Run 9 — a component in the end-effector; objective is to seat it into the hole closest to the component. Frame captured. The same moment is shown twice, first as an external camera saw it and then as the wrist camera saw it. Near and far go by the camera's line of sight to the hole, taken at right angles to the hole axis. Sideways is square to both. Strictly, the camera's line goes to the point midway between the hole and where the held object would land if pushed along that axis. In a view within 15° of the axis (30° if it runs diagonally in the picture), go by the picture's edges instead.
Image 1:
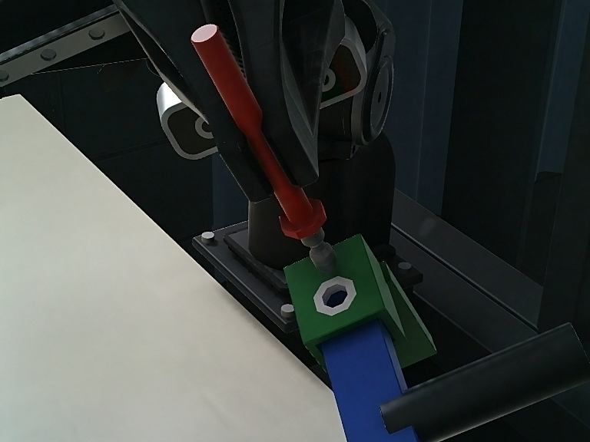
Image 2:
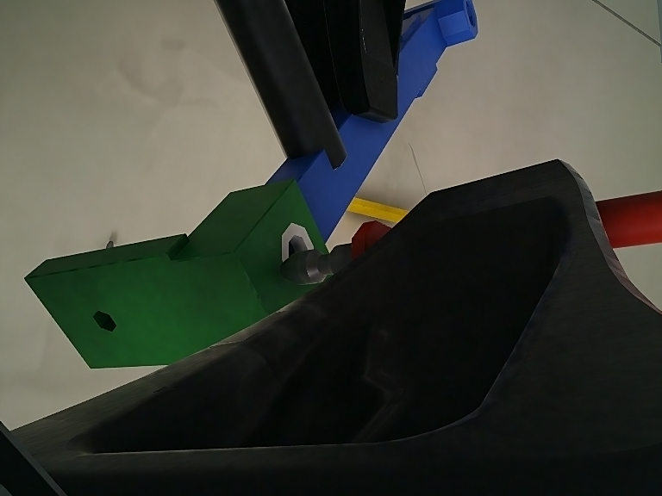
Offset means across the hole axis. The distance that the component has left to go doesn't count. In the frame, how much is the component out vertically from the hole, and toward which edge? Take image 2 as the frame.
3.0 mm, toward the bottom edge
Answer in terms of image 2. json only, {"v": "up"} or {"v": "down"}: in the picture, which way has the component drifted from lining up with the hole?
{"v": "down"}
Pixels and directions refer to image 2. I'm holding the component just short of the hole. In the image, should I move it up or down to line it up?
up
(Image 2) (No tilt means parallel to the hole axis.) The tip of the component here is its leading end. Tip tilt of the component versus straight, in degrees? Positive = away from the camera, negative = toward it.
+6°
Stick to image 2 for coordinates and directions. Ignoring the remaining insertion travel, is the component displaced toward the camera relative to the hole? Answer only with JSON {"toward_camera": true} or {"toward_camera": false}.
{"toward_camera": true}
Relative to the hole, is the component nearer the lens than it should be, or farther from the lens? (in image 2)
Nearer
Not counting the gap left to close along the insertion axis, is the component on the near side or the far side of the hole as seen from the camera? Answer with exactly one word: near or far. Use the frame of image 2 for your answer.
near
